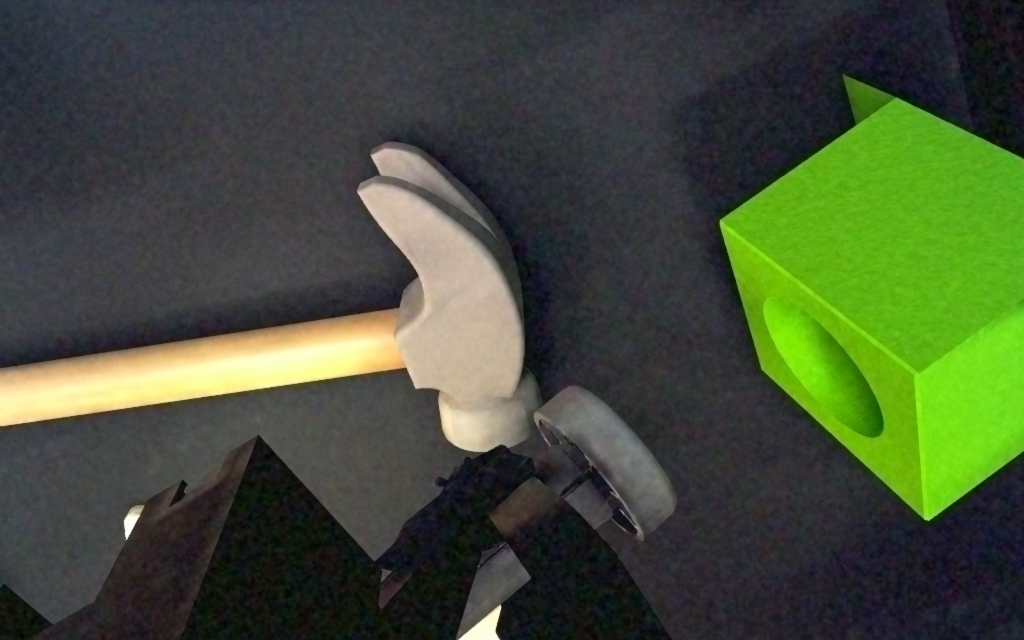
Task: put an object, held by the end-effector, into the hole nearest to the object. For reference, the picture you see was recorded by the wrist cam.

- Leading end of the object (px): x=624, y=443
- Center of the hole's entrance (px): x=819, y=366
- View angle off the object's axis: 78°
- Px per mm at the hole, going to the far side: 1.6
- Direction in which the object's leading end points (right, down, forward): [0.76, -0.61, 0.20]
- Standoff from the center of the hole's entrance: 41.8 mm
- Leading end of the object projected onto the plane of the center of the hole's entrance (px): x=792, y=324
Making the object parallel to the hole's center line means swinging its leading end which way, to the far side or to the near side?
Near side
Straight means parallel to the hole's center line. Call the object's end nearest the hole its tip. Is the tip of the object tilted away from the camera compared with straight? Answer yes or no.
yes
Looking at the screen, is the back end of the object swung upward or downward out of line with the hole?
downward
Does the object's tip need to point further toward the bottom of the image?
Yes
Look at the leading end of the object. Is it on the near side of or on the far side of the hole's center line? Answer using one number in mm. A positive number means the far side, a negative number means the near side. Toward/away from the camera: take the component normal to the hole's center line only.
-3.0
